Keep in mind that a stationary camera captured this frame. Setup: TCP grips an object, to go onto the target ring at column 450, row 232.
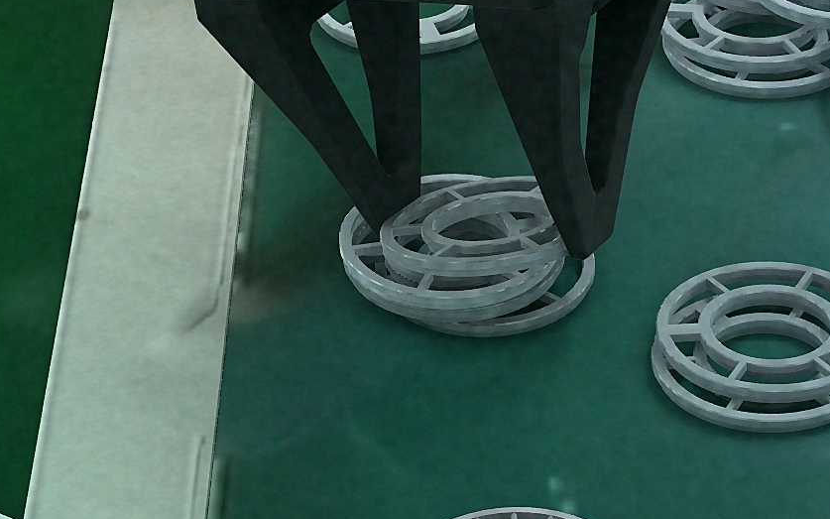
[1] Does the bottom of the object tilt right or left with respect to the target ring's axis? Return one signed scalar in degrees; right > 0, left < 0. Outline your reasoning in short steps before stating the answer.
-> Bottom at (494, 235)
10 mm back along its center line: (489, 195)
If it were straight, that would be at (494, 198)
The difference has a component of 5.0 px left
At about 4.34 px/mm, that's 5.0 / 4.34 = 1.2 mm
Its upper end leans asin(1.2 / 10) = 7° that way, so its bottom points right
Answer: 7
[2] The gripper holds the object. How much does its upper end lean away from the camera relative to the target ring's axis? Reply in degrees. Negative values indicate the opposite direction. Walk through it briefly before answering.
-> Bottom at (494, 235)
10 mm back along its center line: (489, 195)
If it were straight, that would be at (494, 198)
The difference has a component of 4.8 px away from the camera
At about 2.34 px/mm, that's 4.8 / 2.34 = 2.1 mm
Its upper end leans asin(2.1 / 10) = 12° that way, so its bottom points toward the camera
Answer: 12
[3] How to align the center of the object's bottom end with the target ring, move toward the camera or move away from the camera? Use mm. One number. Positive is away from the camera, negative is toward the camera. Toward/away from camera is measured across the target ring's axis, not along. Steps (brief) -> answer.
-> Bottom at (494, 235), target ring at (450, 232)
Gap along the axis ≈ 7.7 mm
Pushed straight on, it lands at (495, 263)
Its miss has a component of 31.0 px toward the camera
Scale that way ≈ 2.35 px/mm
Offset = 31.0 / 2.35 = 13.2 mm
Answer: 13.2
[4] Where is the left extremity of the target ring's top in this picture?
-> (337, 234)
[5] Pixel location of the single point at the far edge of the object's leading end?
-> (496, 196)
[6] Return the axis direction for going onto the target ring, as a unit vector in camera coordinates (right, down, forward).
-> [0.03, 0.83, 0.56]
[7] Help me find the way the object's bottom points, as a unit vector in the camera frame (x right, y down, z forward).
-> [0.14, 0.92, 0.37]
